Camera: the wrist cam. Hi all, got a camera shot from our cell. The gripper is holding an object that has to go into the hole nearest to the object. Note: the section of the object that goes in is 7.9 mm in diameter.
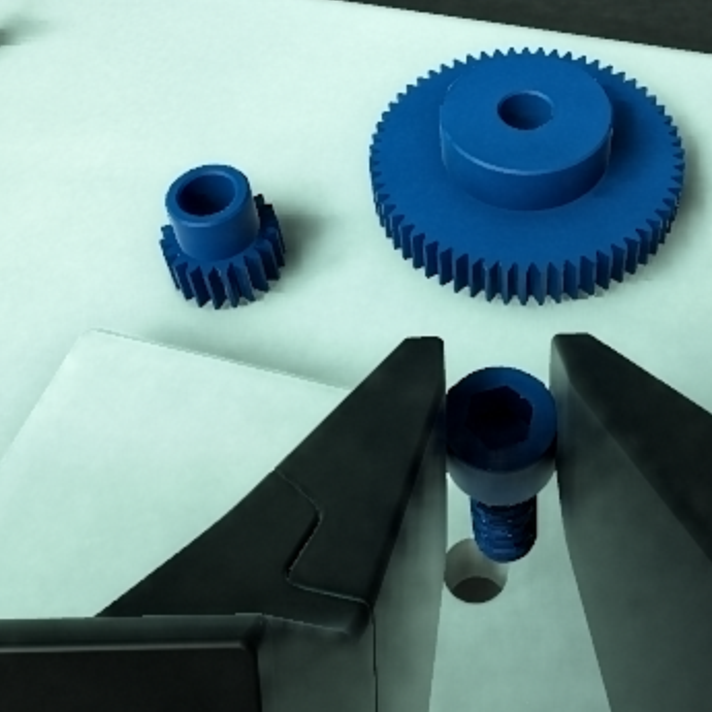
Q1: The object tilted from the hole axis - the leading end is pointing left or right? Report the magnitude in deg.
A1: 1° right
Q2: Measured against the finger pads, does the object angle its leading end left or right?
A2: Right
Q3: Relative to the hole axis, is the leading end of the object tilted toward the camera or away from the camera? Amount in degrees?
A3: 0°
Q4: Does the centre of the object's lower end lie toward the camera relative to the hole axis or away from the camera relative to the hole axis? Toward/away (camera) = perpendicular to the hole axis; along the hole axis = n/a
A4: Toward
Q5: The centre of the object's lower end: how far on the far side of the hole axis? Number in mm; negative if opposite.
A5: -3
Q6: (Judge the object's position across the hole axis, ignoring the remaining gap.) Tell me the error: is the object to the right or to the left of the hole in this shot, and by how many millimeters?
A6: To the right, 4 millimeters
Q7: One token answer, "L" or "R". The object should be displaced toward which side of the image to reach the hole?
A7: L
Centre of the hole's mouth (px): (475, 569)
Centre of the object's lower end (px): (505, 530)
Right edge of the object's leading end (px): (537, 529)
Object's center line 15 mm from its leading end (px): (502, 473)
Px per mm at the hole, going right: 7.2
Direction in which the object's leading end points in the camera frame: [0.07, 0.69, 0.72]
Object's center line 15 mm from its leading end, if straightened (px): (505, 473)
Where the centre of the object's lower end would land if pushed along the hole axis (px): (505, 590)
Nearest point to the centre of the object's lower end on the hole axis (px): (472, 508)
